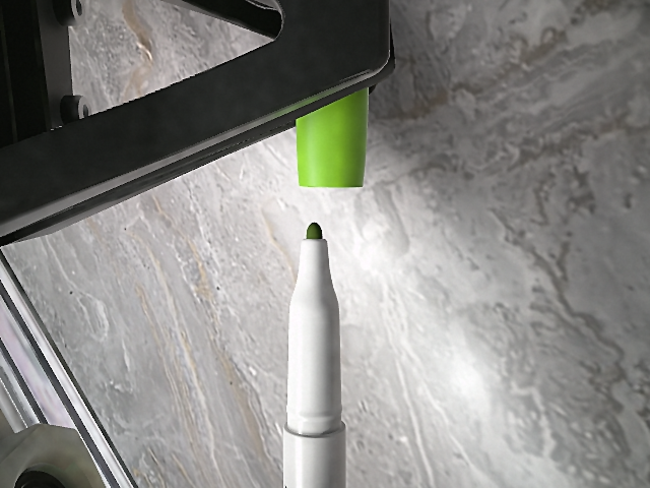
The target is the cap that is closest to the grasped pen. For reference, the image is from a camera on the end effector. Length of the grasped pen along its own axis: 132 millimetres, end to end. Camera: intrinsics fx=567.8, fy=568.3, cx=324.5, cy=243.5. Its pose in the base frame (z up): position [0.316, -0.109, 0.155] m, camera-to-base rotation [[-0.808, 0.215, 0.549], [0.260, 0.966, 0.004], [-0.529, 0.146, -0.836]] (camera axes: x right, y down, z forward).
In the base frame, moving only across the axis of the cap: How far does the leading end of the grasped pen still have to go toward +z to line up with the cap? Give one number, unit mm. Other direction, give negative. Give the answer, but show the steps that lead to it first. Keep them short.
Move to the right ≈ 2.6 mm, along [-0.80, 0.27, -0.53]
Move away from the viewer ≈ 7.8 mm, along [0.52, -0.12, -0.85]
z: 2.6 × -0.53 + 7.8 × -0.85 = -8.0 mm
Answer: -8.0

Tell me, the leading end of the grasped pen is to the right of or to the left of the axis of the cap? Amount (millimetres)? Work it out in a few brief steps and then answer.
Leading end at x=314, y=222, cap at x=330, y=186
Gap along the axis ≈ 5.3 mm
Pushed straight in, it lands at x=314, y=187
Its miss has a component of 16.2 px to the left
Scale that way ≈ 6.15 px/mm
Offset = 16.2 / 6.15 = 2.6 mm
Answer: Left, 2.6 mm

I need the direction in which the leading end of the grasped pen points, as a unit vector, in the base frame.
[-0.24, -0.97, -0.11]

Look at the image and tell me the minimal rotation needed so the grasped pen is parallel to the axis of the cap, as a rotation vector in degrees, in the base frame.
[-4, 1, -3]

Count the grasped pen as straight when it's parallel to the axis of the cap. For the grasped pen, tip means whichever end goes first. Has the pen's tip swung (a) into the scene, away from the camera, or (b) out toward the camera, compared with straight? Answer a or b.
a

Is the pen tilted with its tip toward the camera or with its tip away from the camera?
It's tilted 5° with its tip away from the camera.
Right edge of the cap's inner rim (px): x=359, y=186
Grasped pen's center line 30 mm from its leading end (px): x=314, y=410
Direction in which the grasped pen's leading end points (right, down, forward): [0.00, -1.00, -0.05]
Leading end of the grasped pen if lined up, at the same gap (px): x=330, y=217
